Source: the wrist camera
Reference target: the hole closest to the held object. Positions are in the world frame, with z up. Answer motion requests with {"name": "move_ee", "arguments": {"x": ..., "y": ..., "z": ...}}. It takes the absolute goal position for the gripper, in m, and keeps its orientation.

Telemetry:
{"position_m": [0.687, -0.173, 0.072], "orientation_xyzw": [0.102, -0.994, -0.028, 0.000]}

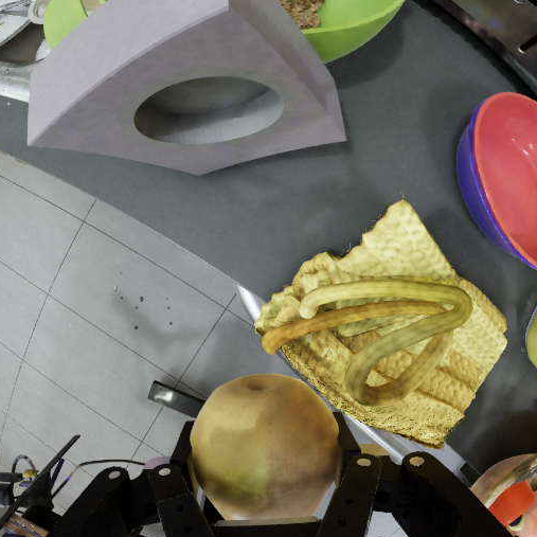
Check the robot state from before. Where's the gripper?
[0.687, -0.173, 0.072]
